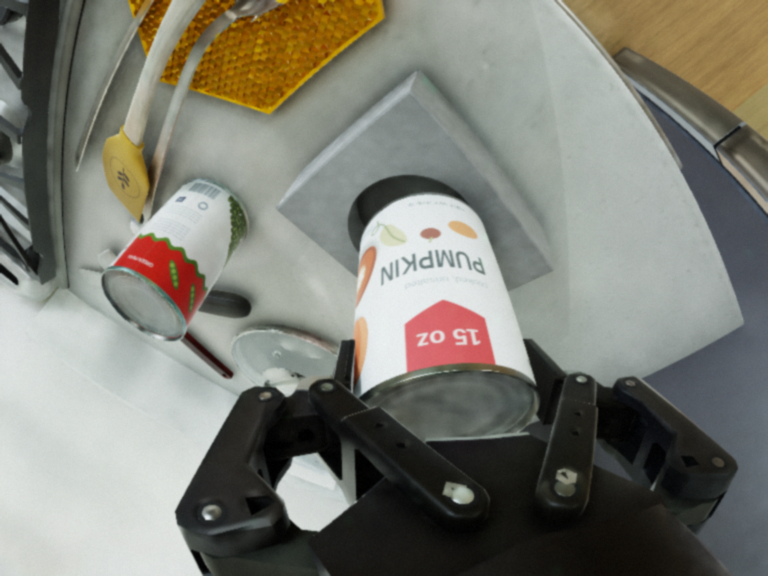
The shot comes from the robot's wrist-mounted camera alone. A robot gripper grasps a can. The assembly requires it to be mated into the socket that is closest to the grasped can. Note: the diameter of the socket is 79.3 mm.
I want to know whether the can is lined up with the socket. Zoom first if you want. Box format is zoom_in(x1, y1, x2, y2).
zoom_in(200, 70, 630, 500)
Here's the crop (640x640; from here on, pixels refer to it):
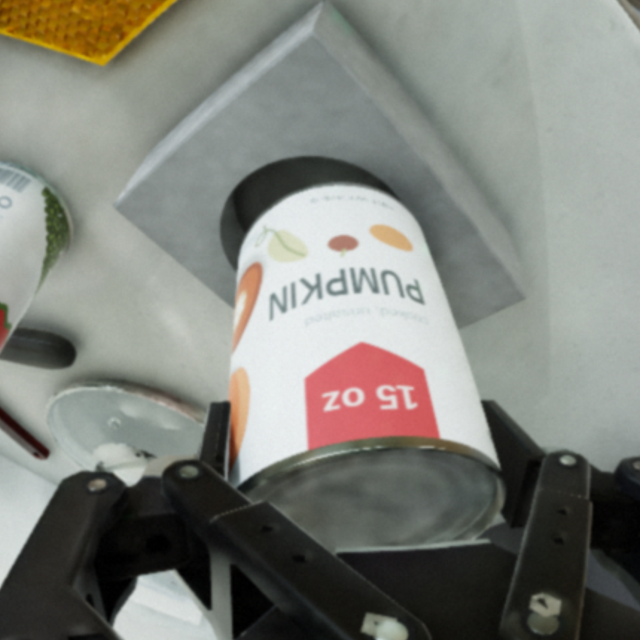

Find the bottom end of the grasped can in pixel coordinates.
(332,263)

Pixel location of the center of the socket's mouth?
(314,241)

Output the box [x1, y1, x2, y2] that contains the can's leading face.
[238, 180, 424, 331]

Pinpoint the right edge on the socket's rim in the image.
(410,258)

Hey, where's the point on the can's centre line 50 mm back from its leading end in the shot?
(345,355)

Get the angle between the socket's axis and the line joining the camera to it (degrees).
38 deg

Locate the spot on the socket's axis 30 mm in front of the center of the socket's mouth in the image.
(305,290)

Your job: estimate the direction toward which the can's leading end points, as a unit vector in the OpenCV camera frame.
[-0.01, -0.68, 0.74]

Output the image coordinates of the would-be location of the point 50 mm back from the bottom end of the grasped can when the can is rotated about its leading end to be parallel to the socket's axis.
(318,359)

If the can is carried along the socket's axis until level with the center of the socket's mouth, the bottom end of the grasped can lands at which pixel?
(335,246)

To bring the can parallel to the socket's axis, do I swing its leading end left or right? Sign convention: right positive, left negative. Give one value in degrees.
10

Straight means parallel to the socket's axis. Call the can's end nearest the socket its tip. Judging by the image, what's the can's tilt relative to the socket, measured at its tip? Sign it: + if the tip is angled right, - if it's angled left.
-10°

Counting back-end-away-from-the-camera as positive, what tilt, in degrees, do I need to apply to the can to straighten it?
4 degrees

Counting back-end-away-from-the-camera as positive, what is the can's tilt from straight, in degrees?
-4 degrees
